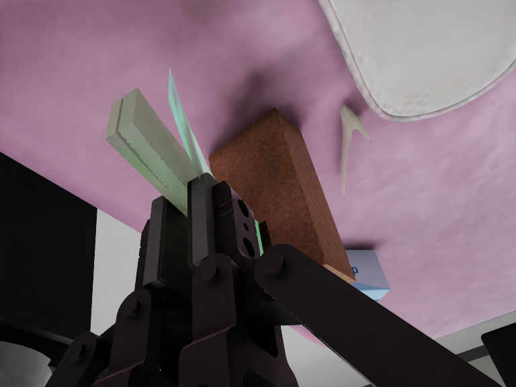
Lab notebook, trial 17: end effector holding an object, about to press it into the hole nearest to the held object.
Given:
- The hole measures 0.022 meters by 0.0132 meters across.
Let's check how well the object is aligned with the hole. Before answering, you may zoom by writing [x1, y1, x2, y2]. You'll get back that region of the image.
[130, 100, 350, 320]
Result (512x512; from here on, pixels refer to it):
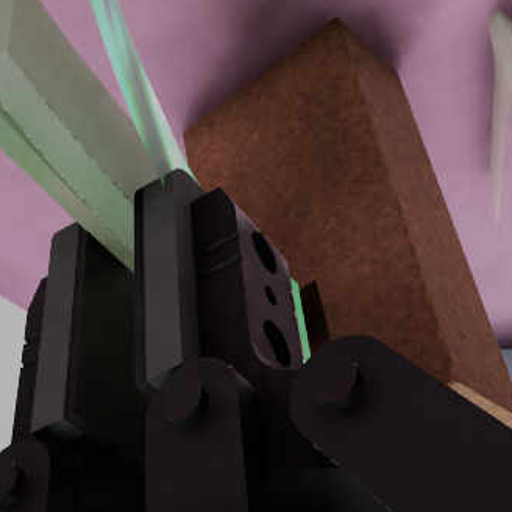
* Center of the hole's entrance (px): (299, 345)
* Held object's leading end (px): (281, 334)
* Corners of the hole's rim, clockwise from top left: (262, 312), (315, 279), (340, 380), (282, 414)
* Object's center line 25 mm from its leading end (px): (204, 253)
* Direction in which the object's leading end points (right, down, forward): [0.48, 0.59, 0.65]
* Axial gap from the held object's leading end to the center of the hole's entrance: 7 mm
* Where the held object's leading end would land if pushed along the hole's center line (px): (306, 347)
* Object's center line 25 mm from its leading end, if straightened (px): (183, 283)

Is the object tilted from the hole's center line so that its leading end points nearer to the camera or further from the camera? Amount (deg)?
1° further

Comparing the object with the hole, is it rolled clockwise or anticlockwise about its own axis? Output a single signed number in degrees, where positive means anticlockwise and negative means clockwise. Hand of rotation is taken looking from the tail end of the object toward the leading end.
1

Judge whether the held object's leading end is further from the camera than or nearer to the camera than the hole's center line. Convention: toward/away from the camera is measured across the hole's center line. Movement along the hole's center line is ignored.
Nearer

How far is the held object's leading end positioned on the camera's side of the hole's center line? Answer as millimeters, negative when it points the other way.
2

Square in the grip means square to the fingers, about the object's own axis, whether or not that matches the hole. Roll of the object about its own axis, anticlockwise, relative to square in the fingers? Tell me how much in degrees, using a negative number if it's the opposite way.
1

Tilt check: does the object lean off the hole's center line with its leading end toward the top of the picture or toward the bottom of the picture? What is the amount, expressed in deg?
13° down

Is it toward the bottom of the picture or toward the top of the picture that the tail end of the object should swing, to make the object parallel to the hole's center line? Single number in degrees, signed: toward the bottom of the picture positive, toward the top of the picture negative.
13
